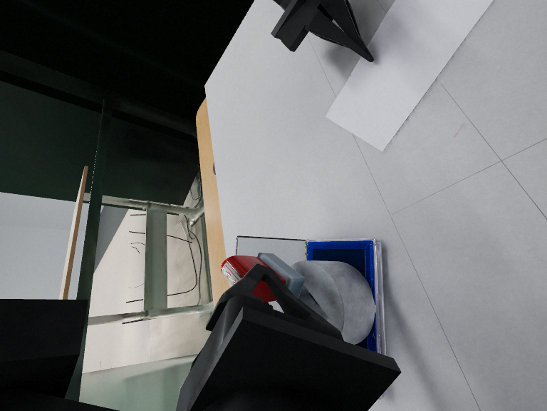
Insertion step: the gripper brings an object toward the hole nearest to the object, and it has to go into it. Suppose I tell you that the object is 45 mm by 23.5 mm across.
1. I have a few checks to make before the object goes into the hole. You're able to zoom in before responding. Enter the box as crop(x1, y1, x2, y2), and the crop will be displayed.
crop(180, 190, 380, 390)
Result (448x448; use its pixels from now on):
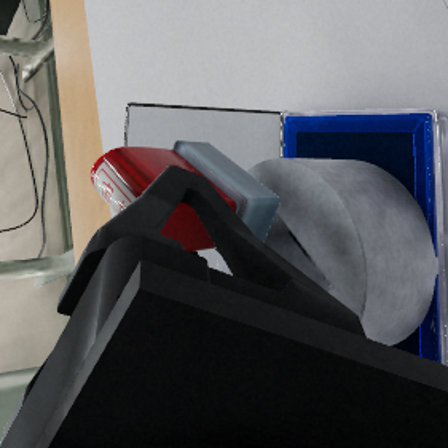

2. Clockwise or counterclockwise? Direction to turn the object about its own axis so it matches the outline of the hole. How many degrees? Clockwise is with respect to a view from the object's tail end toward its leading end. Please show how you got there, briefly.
Across its leading end, its midline runs from (221, 221) to (242, 167)
Matched to the hole, that would run from (217, 217) to (246, 172)
So it's rolled about 14° counterclockwise
=> clockwise, 14 degrees

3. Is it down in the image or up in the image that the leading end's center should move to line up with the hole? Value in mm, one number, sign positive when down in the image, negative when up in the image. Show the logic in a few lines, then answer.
Leading end at (231, 195), hole at (281, 259)
Gap along the axis ≈ 24.8 mm
Pushed straight in, it lands at (275, 193)
Its miss has a component of 66.4 px up in the image
Scale that way ≈ 2.57 px/mm
Offset = 66.4 / 2.57 = 25.8 mm
=> 25.8

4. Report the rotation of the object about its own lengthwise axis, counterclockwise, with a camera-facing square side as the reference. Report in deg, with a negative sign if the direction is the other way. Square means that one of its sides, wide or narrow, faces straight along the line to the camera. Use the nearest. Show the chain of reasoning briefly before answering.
Across its leading end, its midline runs from (221, 221) to (242, 167)
Square to the camera, that would run from (232, 226) to (230, 164)
So it's rolled about 31° clockwise
=> -31

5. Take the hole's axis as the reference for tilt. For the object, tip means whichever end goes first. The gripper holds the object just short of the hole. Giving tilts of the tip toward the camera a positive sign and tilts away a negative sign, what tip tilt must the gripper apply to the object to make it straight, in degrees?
+3°

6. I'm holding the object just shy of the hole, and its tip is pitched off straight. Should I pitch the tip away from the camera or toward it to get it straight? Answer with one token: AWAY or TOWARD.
TOWARD

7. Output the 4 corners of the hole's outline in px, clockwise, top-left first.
(264, 196), (332, 286), (299, 330), (238, 237)

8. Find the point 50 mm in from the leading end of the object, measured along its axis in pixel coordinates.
(126, 197)

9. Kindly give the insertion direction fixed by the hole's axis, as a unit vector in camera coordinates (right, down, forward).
[0.76, 0.15, 0.63]

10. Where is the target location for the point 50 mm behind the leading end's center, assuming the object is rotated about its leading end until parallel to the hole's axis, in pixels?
(122, 198)
